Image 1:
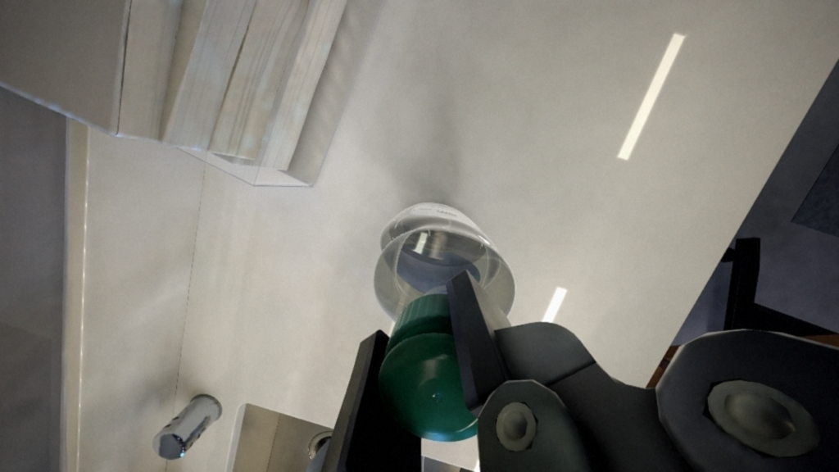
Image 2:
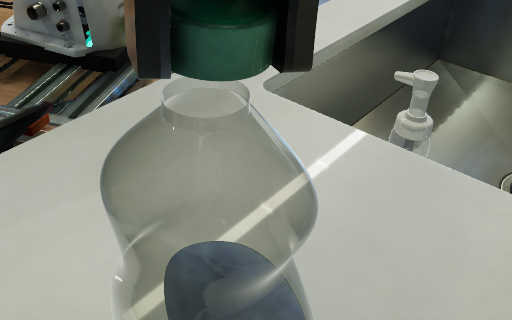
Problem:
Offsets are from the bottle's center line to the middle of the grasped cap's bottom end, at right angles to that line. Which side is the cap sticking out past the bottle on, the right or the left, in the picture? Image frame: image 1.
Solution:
left
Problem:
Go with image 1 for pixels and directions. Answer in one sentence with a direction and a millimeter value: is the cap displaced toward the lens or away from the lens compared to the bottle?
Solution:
It is displaced 1.8 mm toward the lens.
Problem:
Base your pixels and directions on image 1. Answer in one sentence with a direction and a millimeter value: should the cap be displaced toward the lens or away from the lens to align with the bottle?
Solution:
It should be displaced 1.8 mm away from the lens.
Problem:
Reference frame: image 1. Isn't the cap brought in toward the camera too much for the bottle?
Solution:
Yes
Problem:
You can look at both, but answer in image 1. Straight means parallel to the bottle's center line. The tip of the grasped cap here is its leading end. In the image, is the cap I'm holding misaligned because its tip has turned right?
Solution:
Yes
